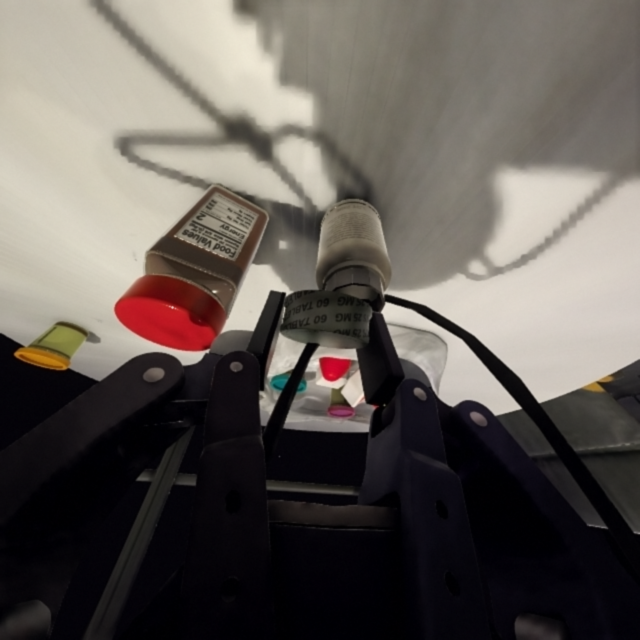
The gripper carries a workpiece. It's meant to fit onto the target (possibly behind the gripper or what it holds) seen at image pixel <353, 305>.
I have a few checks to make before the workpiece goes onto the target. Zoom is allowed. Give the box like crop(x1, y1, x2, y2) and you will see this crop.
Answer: crop(190, 170, 400, 380)
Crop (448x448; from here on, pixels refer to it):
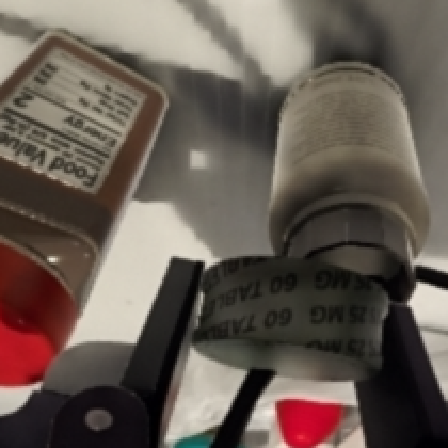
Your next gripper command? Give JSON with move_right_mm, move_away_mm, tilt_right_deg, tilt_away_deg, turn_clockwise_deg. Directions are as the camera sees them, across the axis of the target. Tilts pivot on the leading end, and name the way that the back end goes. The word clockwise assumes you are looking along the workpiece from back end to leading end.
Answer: {"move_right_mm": 13.0, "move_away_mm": 15.8, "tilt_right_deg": 7, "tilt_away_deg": -21, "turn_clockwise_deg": 0}
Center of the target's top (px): [349, 289]
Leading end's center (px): [294, 295]
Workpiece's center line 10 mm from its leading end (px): [287, 340]
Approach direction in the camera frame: [0.06, -0.79, 0.61]
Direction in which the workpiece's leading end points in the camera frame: [0.14, -0.95, 0.27]
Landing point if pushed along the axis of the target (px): [296, 245]
